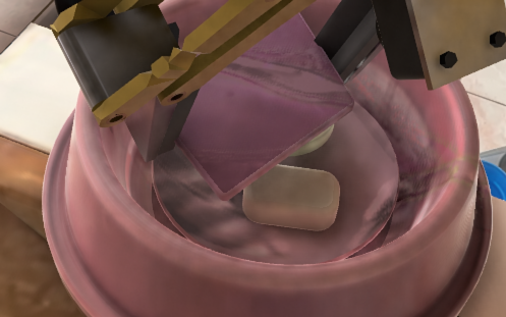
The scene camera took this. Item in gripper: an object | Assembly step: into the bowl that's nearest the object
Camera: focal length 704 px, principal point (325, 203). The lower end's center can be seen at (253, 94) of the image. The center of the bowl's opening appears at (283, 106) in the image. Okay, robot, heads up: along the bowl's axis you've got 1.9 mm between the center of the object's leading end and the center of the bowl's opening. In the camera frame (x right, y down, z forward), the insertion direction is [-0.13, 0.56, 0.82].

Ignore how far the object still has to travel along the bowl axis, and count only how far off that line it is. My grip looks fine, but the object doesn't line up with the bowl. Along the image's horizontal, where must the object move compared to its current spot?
To the right of it.

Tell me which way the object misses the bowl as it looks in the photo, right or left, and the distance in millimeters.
Left, 12.7 millimeters

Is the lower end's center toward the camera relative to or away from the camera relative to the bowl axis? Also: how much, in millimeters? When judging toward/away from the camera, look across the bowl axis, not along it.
3.3 mm away

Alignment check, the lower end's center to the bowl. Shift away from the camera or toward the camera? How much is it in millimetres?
3.3 mm toward

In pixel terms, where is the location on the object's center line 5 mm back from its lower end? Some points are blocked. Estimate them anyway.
(253, 85)

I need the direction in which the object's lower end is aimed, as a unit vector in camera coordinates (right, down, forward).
[-0.13, 0.57, 0.82]

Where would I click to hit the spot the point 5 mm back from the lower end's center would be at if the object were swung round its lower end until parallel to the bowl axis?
(254, 85)

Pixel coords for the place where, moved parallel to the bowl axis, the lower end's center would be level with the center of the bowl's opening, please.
(253, 97)
